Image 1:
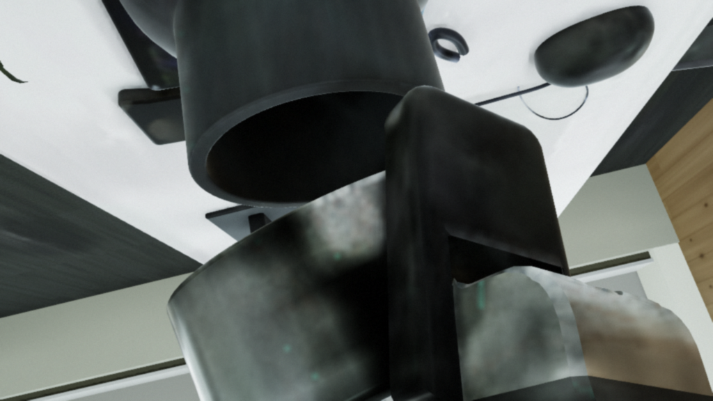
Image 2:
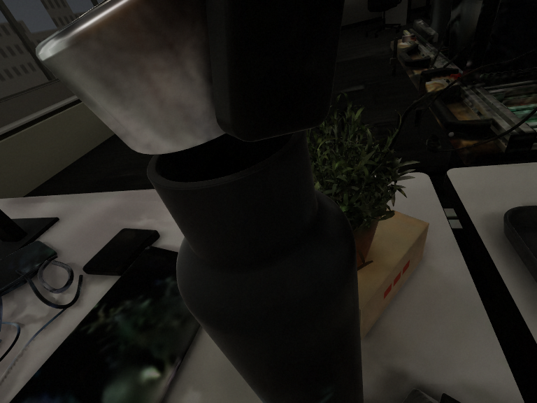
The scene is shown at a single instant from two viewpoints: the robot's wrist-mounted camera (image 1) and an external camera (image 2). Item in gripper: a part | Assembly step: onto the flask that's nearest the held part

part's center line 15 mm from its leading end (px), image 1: [373, 322]
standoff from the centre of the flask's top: 16.7 mm
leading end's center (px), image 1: [333, 239]
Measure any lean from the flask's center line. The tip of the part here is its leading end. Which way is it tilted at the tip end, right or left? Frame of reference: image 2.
right
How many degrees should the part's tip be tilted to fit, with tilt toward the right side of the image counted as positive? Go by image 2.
-12°
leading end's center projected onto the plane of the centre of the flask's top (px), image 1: [316, 150]
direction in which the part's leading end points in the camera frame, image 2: [0.38, 0.59, 0.71]
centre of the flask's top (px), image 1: [325, 157]
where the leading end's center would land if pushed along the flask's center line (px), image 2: [236, 137]
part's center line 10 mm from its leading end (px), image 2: [194, 39]
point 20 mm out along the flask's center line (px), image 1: [346, 261]
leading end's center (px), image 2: [217, 78]
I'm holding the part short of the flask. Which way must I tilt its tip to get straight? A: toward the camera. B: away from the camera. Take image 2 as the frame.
A
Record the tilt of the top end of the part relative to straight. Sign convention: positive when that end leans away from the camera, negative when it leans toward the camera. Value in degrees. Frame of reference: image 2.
-9°
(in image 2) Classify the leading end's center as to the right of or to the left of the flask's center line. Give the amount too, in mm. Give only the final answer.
3.8 mm right
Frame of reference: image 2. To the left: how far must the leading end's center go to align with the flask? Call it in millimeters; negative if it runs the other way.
3.8
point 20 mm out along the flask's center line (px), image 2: [198, 68]
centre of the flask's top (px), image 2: [224, 140]
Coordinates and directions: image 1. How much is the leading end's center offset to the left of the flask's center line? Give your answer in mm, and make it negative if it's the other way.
1.3
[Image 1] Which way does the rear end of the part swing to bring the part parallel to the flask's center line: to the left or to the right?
left
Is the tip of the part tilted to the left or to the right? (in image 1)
The tip is tilted to the left.
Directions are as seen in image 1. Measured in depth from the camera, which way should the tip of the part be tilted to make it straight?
Away from the camera
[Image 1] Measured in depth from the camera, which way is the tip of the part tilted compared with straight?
Toward the camera
